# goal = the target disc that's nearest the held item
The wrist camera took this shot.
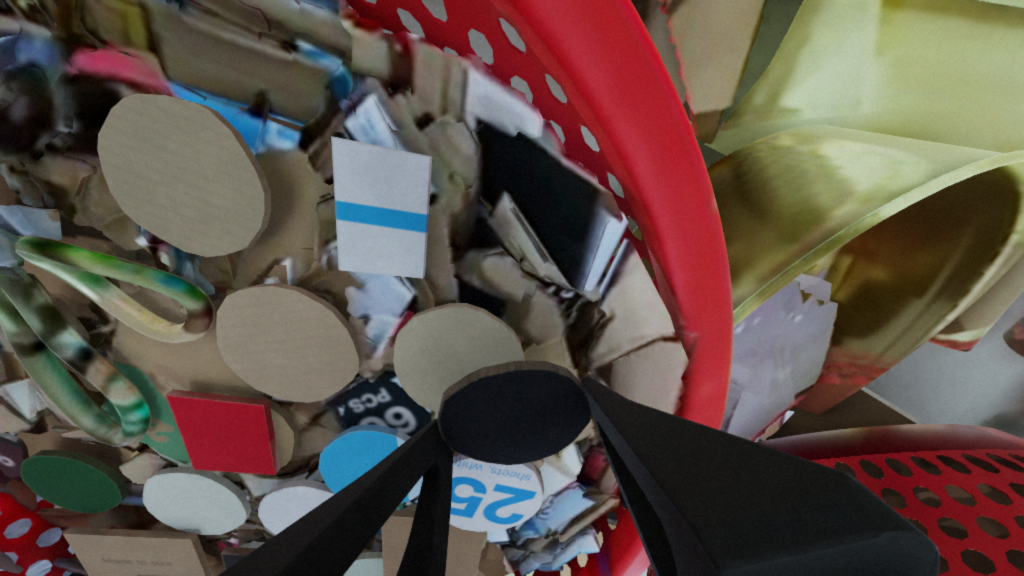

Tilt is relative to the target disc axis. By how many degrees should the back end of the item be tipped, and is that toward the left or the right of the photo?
4°, toward the left.
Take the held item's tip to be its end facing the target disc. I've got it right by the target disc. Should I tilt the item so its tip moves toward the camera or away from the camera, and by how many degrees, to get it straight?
Tip away from the camera, 8°
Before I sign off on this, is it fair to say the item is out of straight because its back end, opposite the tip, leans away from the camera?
Yes
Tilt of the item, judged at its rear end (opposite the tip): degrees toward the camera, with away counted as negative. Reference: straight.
-8°
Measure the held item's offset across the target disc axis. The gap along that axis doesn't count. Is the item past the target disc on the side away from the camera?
No
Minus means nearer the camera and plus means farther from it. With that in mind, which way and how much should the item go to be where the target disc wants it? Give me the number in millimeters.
+3.6 mm
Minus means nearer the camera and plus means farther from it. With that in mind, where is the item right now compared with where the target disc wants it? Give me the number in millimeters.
-3.6 mm
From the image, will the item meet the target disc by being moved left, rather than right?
Yes
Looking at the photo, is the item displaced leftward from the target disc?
No
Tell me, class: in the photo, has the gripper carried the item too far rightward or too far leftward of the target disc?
It has carried it too far rightward.
